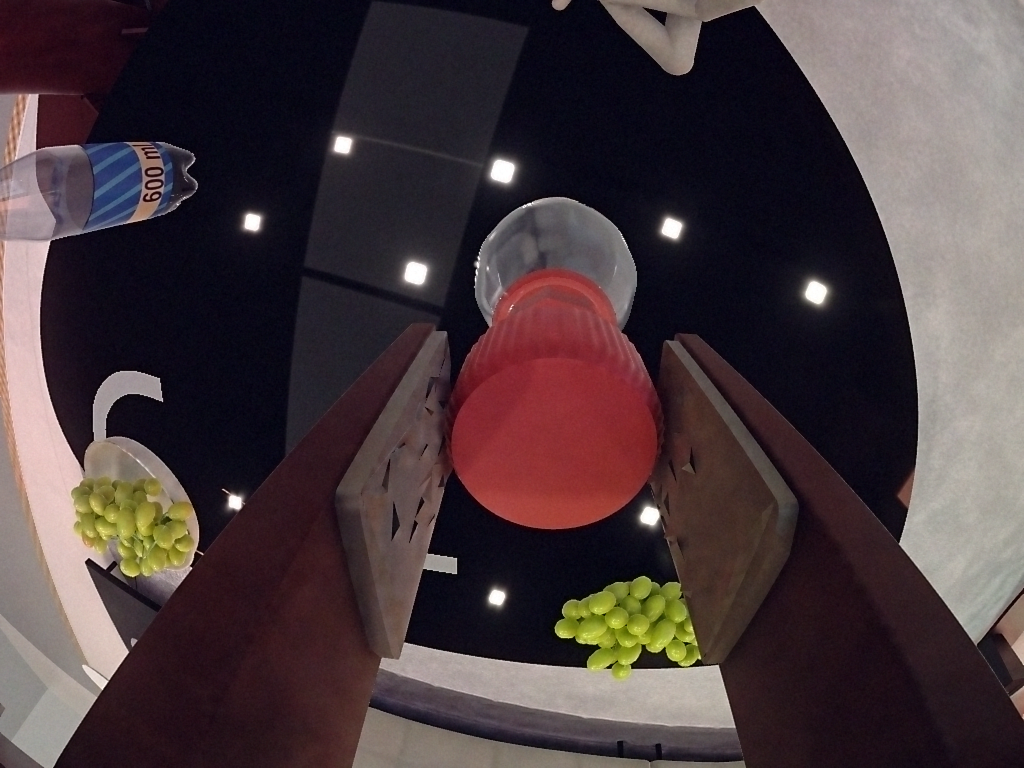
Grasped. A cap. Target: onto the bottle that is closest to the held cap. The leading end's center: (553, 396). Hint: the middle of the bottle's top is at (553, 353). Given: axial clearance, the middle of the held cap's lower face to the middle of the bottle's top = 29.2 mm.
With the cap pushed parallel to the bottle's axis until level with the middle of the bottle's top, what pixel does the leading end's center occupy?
(554, 339)
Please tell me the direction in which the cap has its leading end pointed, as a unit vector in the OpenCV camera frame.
[0.07, -0.44, 0.90]
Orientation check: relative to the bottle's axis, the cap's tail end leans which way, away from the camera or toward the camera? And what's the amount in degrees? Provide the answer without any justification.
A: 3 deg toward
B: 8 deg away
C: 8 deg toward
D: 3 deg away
D
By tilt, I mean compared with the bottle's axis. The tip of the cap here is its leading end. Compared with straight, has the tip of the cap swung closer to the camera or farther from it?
closer
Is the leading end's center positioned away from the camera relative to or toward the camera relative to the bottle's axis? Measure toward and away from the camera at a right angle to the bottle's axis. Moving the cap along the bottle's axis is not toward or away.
Toward
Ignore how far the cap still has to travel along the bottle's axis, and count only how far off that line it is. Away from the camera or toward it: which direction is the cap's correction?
Away from the camera.
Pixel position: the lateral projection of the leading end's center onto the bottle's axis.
(552, 414)
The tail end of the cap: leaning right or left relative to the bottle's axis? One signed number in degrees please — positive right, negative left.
1
